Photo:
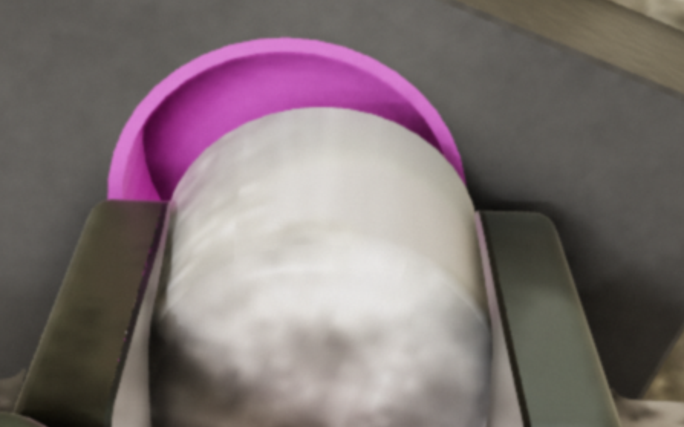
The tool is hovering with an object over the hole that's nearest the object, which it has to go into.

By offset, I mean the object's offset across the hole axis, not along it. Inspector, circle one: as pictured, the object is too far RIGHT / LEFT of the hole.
Right
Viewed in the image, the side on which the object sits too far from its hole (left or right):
Right
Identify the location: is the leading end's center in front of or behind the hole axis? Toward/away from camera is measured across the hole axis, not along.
behind
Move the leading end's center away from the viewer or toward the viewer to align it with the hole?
toward
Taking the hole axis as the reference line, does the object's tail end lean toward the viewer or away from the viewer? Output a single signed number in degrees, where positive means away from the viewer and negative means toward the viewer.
3.3
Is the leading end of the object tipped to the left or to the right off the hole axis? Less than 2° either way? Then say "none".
none
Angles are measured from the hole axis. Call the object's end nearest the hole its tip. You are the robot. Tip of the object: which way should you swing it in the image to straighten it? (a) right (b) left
a
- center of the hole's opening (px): (287, 204)
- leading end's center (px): (321, 246)
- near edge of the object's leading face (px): (333, 107)
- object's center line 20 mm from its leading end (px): (320, 389)
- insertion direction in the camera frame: [-0.01, -0.38, 0.92]
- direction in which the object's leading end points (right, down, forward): [-0.03, -0.44, 0.90]
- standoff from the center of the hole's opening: 4.7 mm
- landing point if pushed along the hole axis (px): (322, 221)
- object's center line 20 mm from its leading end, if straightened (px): (314, 376)
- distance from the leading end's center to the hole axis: 3.7 mm
